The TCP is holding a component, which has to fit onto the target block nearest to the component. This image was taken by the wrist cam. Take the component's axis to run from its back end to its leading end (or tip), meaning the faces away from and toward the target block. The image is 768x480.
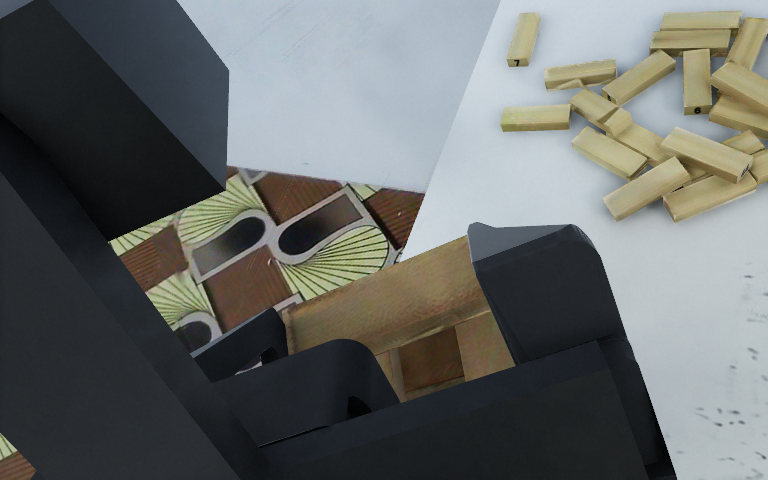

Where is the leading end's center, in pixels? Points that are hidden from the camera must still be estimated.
(396, 315)
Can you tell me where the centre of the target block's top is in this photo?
(432, 354)
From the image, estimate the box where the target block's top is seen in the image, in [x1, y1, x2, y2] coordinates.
[396, 319, 472, 391]
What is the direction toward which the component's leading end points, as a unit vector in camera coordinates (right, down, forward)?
[0.37, 0.47, 0.80]
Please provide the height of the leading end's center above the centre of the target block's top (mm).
46.2
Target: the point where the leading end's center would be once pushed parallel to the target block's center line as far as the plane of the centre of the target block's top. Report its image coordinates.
(437, 359)
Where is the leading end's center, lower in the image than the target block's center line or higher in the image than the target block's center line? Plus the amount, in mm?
2.1 mm lower
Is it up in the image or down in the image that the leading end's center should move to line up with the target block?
Up
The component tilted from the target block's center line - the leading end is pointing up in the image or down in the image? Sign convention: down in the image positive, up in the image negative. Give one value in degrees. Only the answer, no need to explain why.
0
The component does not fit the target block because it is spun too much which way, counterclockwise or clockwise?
counterclockwise
